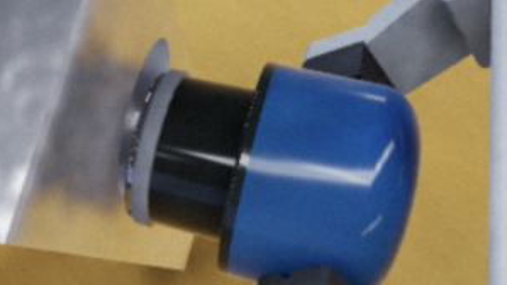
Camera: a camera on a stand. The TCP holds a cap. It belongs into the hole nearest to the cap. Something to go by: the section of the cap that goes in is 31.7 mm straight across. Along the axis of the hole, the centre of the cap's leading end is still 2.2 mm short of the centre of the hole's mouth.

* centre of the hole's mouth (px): (145, 117)
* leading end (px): (147, 144)
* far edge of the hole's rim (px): (160, 122)
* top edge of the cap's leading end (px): (165, 72)
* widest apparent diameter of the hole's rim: 162 px
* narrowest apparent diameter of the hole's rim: 34 px
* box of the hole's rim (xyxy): [117, 38, 169, 195]
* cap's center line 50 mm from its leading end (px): (393, 202)
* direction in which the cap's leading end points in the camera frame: [-0.97, -0.23, 0.04]
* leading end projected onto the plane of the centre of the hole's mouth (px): (137, 141)

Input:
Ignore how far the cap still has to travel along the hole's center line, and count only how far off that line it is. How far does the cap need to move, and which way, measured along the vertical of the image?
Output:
5 mm toward the top

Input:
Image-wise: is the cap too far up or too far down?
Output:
Too far down

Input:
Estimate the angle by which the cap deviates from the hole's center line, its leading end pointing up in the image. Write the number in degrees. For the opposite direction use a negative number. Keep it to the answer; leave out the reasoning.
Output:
-1

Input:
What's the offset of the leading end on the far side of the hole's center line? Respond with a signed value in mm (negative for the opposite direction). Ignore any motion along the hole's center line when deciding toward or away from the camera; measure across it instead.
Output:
-2
